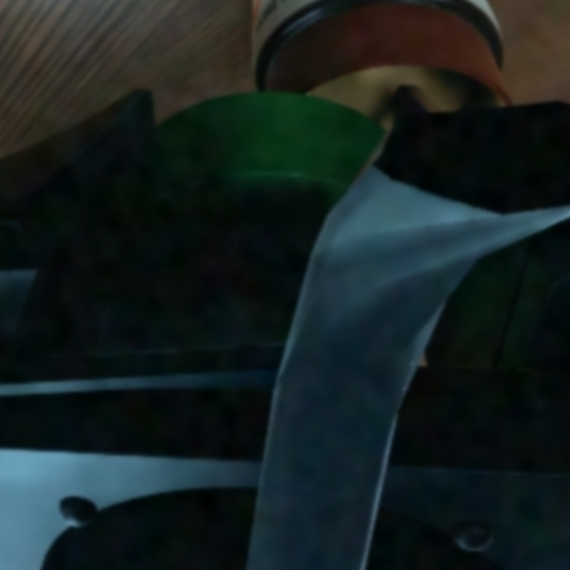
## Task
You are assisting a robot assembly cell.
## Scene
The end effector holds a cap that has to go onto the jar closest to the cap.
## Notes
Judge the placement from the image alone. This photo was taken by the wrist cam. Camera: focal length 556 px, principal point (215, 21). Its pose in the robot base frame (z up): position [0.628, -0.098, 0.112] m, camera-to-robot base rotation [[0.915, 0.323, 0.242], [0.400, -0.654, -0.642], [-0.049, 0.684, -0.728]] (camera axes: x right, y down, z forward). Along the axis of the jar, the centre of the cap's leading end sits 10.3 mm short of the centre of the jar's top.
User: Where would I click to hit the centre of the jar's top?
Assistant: (388, 141)

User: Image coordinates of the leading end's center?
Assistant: (269, 188)

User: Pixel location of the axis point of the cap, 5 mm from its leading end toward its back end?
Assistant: (269, 206)

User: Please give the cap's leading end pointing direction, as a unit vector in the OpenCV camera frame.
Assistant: [0.07, -0.62, 0.78]

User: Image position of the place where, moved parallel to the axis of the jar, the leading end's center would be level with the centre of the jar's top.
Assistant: (268, 152)

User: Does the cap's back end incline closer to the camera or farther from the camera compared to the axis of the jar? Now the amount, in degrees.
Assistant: closer, 5°

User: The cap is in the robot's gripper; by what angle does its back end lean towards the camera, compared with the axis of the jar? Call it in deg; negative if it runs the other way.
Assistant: 5

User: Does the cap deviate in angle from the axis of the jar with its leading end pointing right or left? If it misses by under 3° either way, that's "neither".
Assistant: neither

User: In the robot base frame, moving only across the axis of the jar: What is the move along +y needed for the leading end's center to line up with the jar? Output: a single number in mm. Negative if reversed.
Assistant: 18

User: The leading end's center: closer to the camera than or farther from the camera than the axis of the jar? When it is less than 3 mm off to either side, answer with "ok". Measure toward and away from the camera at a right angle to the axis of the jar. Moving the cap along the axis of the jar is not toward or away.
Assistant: ok

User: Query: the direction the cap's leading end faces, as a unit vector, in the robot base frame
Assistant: [0.06, -0.07, -1.00]

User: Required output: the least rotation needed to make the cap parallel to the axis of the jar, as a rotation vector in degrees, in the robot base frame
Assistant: [4, 3, 0]
